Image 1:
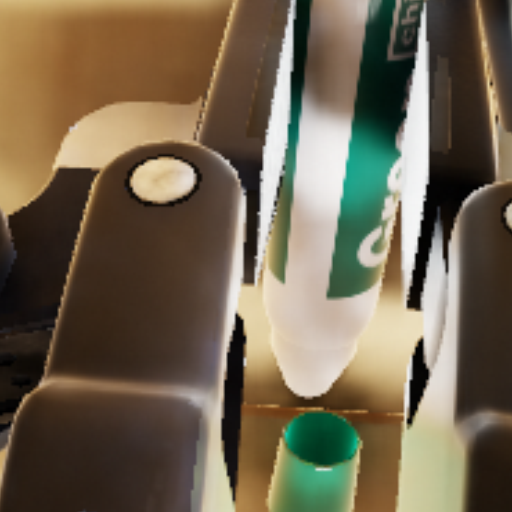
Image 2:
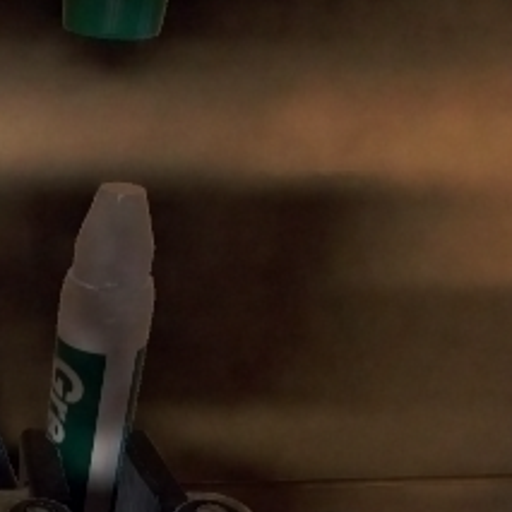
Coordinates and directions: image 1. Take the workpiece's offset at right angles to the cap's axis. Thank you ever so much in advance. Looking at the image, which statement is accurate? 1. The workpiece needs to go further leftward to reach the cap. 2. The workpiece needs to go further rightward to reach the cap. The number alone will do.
2
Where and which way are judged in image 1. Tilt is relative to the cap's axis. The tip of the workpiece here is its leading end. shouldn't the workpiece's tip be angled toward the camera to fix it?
yes
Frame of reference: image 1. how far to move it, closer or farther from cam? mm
farther, 8.3 mm
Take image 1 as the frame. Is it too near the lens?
Yes
